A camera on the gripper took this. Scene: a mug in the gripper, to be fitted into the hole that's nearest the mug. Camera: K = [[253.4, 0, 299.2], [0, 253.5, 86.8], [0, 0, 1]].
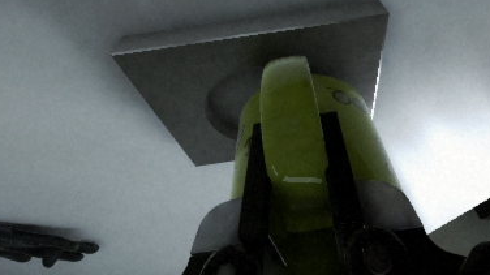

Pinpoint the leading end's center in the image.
[304, 124]
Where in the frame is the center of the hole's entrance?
[264, 111]
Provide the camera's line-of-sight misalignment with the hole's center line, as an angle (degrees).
49°
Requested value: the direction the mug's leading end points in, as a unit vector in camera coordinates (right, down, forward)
[-0.09, -0.64, 0.76]
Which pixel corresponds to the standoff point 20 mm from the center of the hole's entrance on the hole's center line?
[264, 133]
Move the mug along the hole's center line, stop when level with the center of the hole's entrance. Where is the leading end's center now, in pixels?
[300, 97]
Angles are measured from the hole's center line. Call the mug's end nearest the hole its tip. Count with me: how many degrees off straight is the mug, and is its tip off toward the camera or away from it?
3 degrees, away from the camera.
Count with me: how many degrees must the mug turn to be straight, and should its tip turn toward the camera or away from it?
3 degrees, toward the camera.
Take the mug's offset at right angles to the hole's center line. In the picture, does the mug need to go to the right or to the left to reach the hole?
It needs to go to the left.
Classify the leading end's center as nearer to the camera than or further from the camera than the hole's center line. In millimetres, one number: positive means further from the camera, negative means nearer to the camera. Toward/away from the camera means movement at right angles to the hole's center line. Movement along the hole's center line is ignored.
-11.3
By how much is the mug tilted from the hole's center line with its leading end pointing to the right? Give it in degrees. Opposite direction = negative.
1
